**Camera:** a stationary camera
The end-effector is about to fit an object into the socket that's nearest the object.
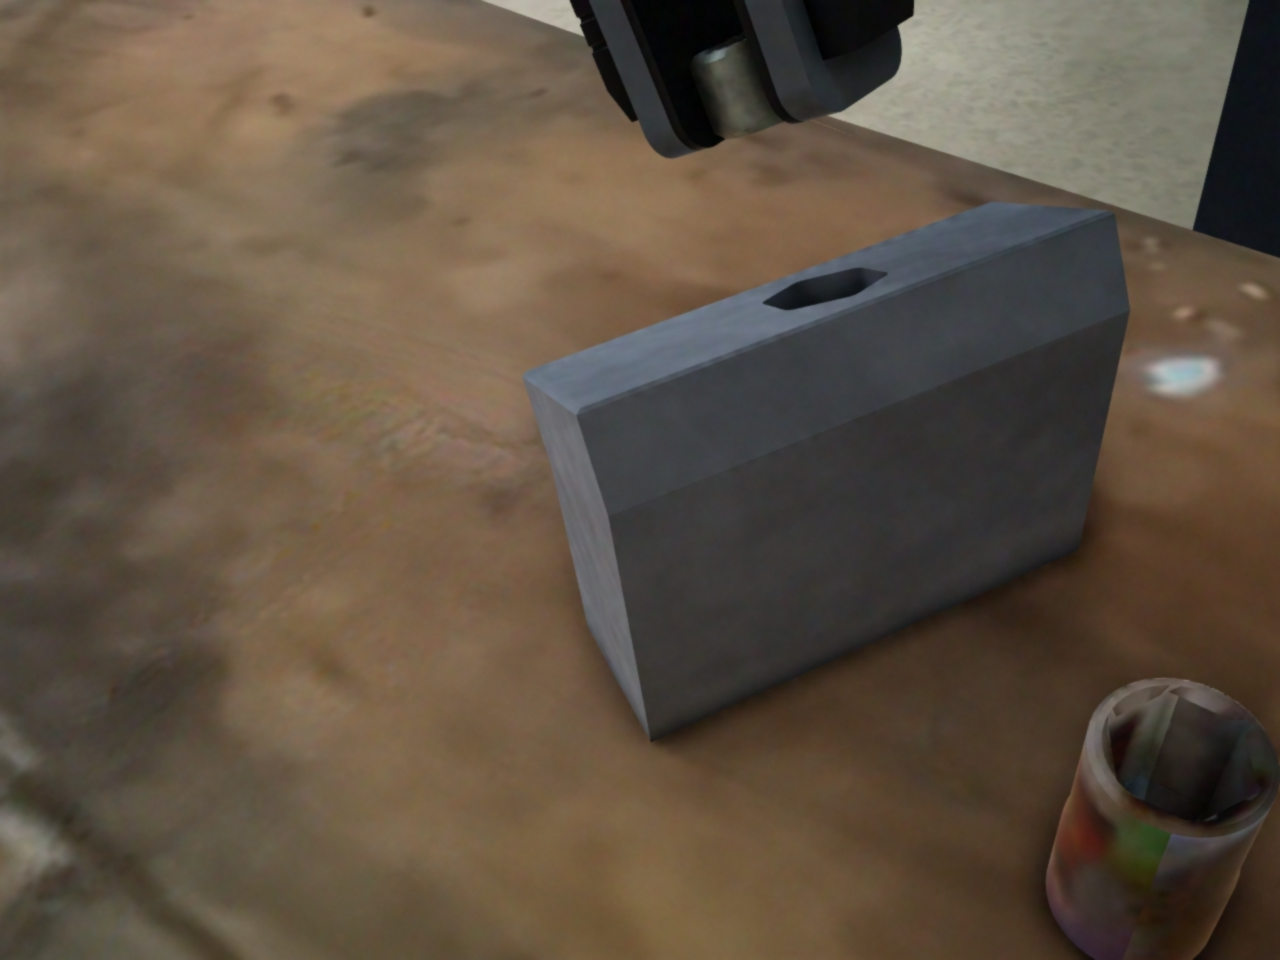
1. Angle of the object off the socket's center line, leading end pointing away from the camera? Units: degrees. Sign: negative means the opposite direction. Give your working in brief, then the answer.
If it were straight, the object would be seen about 84° from end-on
It's seen about 83° from end-on
Its back end leans 84 - 83 = 1° towards the camera, so its leading end points away from the camera
Answer: 1

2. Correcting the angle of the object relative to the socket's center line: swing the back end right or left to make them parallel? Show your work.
Leading end at (775,116)
10 mm back along its center line: (749,42)
If it were straight, that would be at (757,39)
The difference has a component of 8.6 px left
At about 7.86 px/mm, that's 8.6 / 7.86 = 1.1 mm
Its back end leans asin(1.1 / 10) = 6° that way, so its leading end points right
Answer: Right

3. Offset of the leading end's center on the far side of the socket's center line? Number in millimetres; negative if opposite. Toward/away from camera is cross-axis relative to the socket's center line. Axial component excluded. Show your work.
Leading end at (775,116), socket at (824,288)
Gap along the axis ≈ 24.3 mm
Pushed straight in, it lands at (818,292)
Its miss has a component of 2.2 px towards the camera
Scale that way ≈ 1.68 px/mm
Offset = 2.2 / 1.68 = 1.3 mm
Answer: -1.3

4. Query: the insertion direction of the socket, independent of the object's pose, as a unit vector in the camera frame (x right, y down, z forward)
[0.27, 0.90, 0.33]
